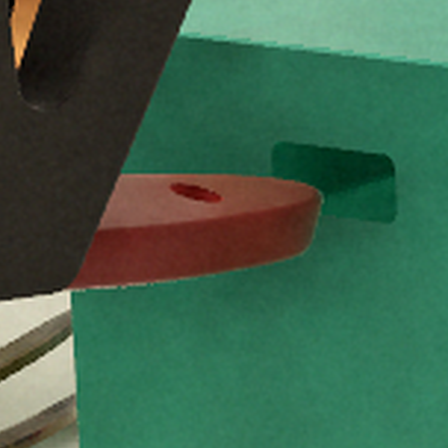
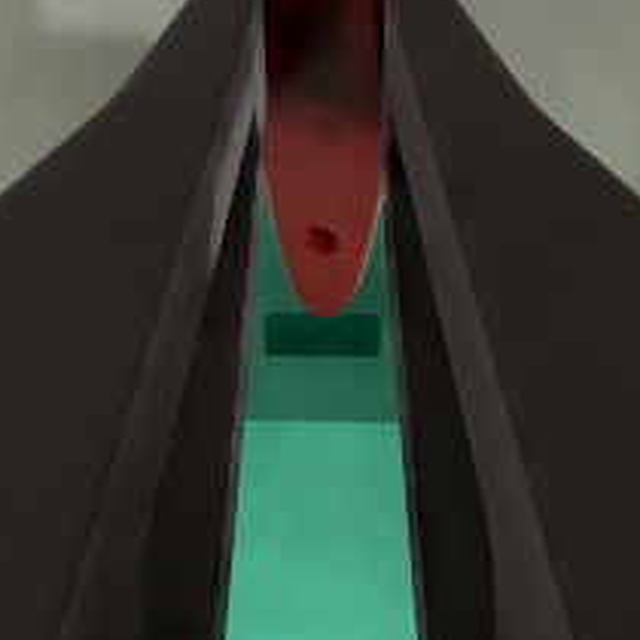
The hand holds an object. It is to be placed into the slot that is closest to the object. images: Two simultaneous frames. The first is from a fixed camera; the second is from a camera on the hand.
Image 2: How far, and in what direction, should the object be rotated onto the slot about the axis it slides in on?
14 degrees counterclockwise

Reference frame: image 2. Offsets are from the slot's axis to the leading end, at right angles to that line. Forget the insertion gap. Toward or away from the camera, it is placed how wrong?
Too far away from the camera

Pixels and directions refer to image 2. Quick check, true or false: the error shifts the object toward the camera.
False

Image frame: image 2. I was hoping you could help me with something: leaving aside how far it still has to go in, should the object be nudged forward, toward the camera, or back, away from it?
forward

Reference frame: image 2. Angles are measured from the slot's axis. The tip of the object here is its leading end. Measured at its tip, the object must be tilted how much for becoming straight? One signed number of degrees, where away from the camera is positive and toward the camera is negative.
-8°
